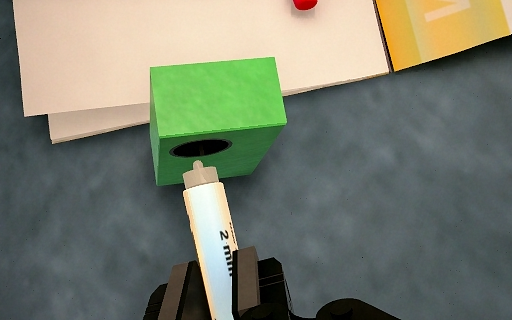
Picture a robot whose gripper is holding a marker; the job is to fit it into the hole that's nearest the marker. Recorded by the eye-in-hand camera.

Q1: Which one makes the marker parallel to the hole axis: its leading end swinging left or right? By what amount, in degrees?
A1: Right, 4°
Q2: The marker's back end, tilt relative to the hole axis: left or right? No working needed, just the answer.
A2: Right
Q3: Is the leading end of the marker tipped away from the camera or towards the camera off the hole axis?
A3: Towards
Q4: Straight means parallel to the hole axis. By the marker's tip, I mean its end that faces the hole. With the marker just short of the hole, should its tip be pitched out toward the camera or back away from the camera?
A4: Back away from the camera
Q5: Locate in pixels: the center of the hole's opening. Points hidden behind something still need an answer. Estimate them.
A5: (201, 148)
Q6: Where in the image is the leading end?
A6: (196, 160)
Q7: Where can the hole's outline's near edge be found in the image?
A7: (200, 140)
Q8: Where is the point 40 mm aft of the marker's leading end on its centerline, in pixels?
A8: (224, 283)
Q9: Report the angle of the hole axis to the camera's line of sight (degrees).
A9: 75°
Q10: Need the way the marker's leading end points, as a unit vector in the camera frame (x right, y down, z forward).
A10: [-0.23, -0.96, 0.14]
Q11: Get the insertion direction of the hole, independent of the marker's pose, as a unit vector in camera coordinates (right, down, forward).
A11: [-0.17, -0.96, 0.23]
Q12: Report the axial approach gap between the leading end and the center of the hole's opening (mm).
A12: 3.7 mm
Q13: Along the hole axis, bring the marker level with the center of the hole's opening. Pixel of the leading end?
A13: (195, 149)
